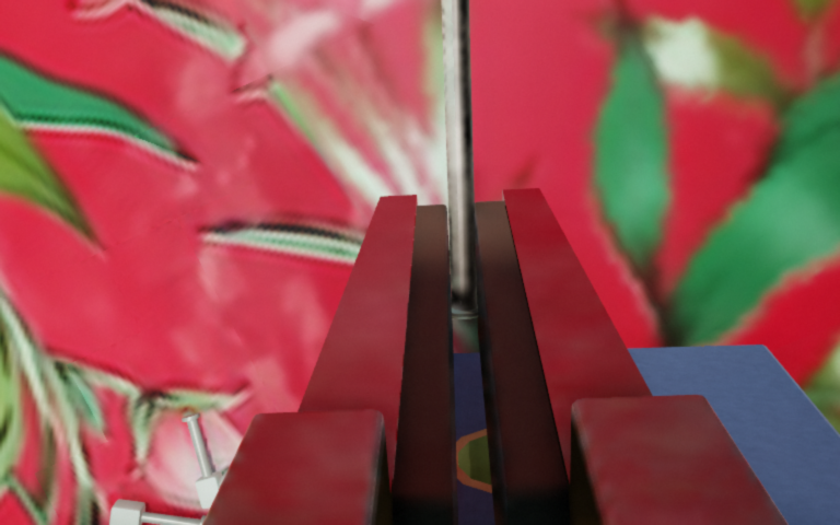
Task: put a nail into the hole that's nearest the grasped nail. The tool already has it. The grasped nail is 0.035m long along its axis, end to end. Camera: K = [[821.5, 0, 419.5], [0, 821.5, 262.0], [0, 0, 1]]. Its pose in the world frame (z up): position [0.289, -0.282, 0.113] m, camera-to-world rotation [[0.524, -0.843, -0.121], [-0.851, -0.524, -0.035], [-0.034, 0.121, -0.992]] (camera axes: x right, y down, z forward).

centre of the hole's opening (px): (503, 458)
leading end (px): (464, 313)
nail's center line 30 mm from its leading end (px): (455, 9)
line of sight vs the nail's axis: 73°
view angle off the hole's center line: 56°
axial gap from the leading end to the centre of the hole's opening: 19 mm
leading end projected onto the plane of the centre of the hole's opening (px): (469, 466)
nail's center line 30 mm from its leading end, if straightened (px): (456, 9)
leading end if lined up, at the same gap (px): (501, 306)
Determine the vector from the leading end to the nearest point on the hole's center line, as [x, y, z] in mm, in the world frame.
[2.4, -3.0, -1.4]
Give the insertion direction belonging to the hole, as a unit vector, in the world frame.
[-0.81, -0.54, -0.23]
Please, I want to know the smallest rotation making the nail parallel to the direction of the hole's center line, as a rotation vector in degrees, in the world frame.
[4, -5, 0]
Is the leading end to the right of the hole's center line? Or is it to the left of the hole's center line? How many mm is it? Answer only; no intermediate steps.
left, 4 mm
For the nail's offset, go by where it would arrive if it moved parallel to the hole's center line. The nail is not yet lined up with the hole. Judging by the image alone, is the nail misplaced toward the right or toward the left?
Toward the left
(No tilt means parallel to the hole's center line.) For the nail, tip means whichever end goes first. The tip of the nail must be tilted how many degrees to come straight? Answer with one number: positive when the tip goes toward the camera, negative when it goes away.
-7°
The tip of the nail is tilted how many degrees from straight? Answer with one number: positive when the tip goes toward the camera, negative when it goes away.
+7°
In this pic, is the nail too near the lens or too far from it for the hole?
Too near
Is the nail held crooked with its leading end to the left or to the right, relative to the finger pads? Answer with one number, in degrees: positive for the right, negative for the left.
-1
